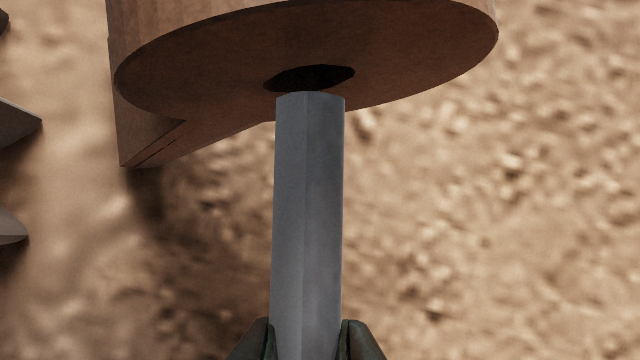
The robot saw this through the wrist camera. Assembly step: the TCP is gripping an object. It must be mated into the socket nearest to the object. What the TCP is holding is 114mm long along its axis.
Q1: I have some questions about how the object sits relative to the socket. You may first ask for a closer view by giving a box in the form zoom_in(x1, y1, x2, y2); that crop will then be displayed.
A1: zoom_in(100, 0, 460, 360)
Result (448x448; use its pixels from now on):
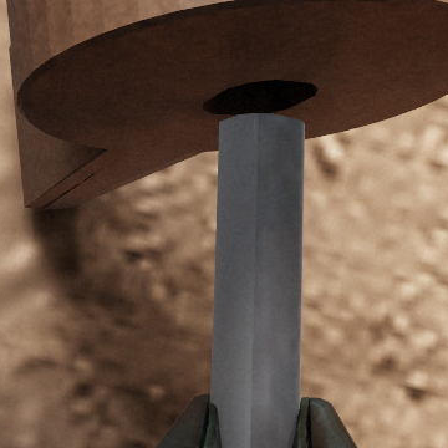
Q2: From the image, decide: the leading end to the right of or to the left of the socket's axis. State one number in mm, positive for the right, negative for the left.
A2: -0.2
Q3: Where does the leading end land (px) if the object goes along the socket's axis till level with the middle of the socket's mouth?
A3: (259,105)
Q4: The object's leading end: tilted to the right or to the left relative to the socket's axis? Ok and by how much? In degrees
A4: 9° right
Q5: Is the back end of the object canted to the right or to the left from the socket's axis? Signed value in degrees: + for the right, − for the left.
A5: -9
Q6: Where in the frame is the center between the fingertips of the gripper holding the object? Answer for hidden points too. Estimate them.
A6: (254,435)
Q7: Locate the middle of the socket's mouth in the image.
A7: (259,99)
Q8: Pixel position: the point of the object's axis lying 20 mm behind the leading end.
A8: (258,262)
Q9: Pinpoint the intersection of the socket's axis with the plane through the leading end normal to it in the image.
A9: (262,119)
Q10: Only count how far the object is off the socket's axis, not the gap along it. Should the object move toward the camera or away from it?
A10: toward
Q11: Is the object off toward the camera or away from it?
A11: away
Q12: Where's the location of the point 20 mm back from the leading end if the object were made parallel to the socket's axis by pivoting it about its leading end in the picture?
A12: (280,261)
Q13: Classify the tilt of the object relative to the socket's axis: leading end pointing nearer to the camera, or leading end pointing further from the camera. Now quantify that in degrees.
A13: 1° further
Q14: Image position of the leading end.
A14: (261,124)
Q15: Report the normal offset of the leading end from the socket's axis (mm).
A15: 3.4
